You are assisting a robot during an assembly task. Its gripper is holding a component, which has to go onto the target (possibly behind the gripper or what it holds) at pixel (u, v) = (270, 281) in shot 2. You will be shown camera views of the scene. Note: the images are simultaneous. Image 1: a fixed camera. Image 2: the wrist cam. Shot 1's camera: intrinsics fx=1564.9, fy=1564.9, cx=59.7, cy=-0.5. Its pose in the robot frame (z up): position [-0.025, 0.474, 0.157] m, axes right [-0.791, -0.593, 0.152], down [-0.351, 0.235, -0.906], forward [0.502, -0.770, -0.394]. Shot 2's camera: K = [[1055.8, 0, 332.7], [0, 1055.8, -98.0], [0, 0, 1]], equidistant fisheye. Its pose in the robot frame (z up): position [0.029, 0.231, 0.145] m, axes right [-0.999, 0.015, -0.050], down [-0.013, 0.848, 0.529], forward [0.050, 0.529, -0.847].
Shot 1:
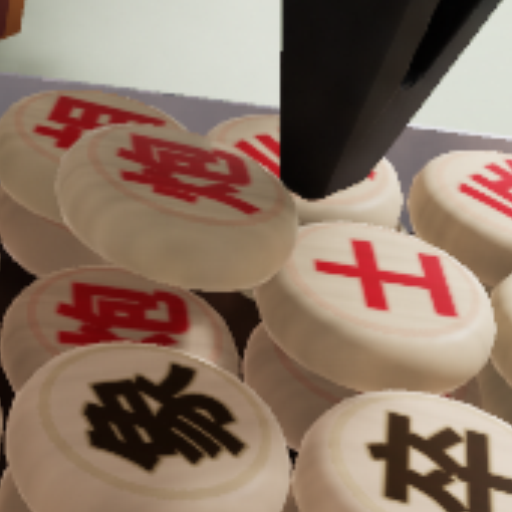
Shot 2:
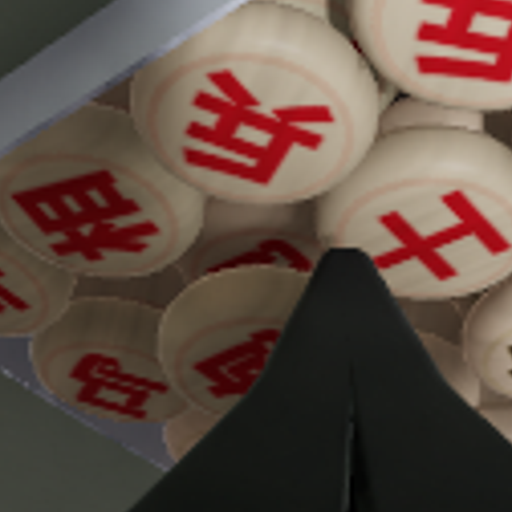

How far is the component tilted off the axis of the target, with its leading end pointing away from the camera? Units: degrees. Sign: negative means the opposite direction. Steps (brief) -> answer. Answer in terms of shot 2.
Leading end at (268, 326)
10 mm back along its center line: (263, 389)
If it were straight, that would be at (261, 393)
The difference has a component of 4.0 px closer to the camera
At about 4.22 px/mm, that's 4.0 / 4.22 = 0.9 mm
Its tail end leans asin(0.9 / 10) = 5° that way, so its leading end points farther from the camera
Answer: 5

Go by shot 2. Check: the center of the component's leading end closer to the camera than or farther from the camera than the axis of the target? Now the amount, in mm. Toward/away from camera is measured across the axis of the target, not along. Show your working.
Shot 2: leading end at (268, 326), target at (270, 281)
Shot 1: leading end at (167, 235), target at (125, 322)
Let g be the gap along the axis, d the offset away from shot 2's camera, and s the offset to the right in shot 2
s ≈ 0.4 mm
In shot 2 it looks 5.7 mm out along the axis: 0.8 g + 0.6 d = 5.7
In shot 1 it looks 10.1 mm out along the axis: 0.83 g - 0.46 d - 0.32 s = 10.1
Solving: g = 10.1 mm, d = -4.0 mm
Answer: 4.0 mm closer
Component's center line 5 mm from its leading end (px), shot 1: (179, 195)
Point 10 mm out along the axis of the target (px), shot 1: (140, 246)
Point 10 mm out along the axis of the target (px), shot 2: (263, 342)
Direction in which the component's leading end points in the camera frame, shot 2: [0.01, -0.45, 0.89]
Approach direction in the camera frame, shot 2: [0.05, -0.53, 0.85]
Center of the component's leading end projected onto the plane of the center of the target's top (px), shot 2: (275, 264)
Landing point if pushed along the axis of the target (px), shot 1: (151, 312)

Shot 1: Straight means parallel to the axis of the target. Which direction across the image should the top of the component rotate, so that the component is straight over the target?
Left

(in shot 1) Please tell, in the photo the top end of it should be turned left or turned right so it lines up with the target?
left
